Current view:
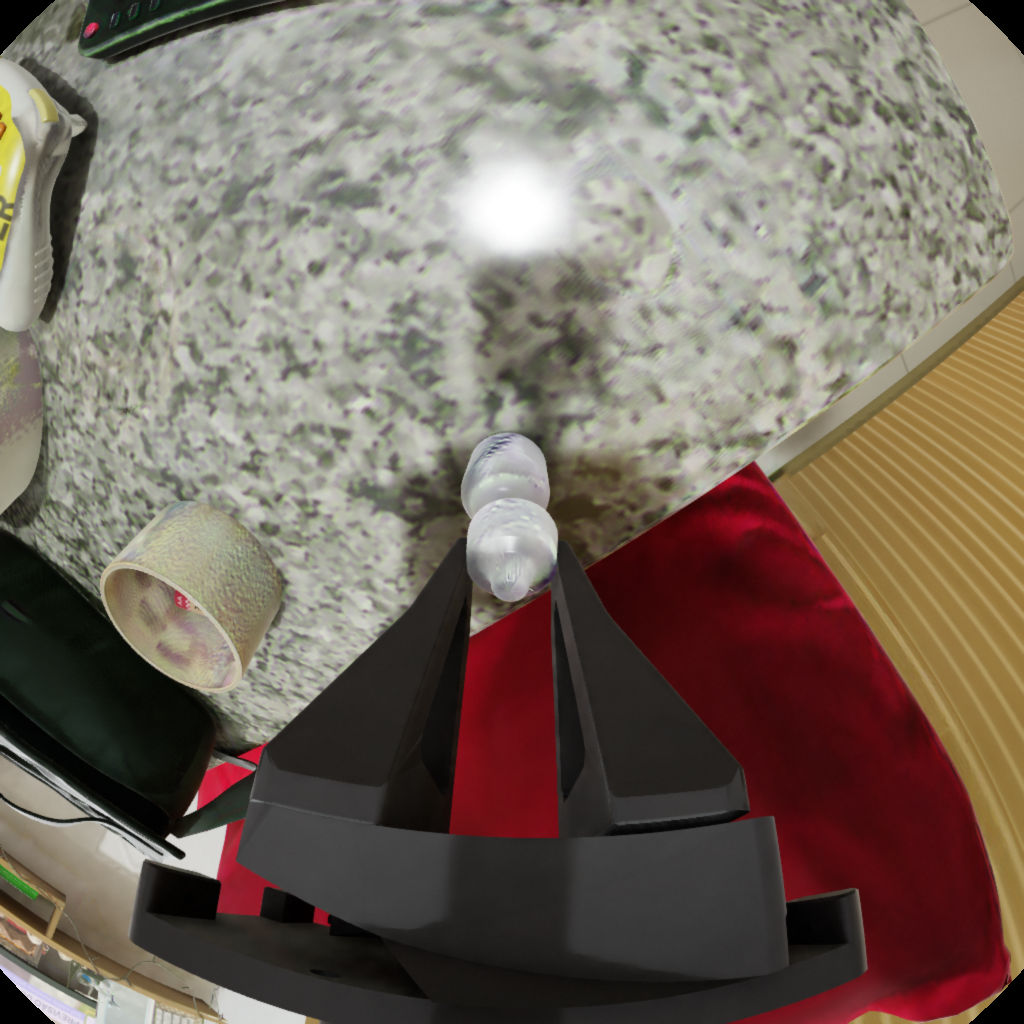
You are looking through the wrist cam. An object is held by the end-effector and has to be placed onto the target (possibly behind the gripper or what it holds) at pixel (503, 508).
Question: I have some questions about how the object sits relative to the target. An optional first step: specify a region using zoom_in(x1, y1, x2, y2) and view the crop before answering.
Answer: zoom_in(340, 380, 590, 630)
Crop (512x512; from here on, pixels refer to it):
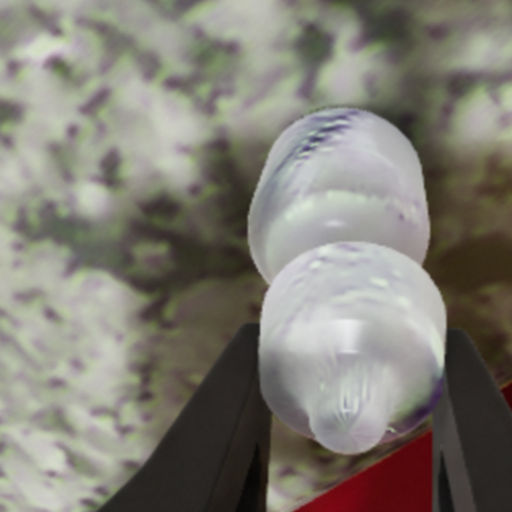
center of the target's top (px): (335, 263)
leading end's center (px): (354, 313)
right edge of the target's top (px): (390, 268)
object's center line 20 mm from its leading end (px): (348, 426)
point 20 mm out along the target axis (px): (327, 341)
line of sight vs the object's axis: 38°
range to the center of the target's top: 14.9 cm
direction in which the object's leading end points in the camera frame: [0.03, -0.58, 0.81]
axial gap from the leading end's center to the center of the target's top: 27 mm
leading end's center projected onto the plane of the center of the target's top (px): (360, 210)
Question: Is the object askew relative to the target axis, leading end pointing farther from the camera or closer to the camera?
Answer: closer
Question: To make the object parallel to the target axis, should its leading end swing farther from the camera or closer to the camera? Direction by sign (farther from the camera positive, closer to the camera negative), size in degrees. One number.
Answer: 3
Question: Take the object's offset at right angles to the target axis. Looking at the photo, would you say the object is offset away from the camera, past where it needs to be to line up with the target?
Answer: No
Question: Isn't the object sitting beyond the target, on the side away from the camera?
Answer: No
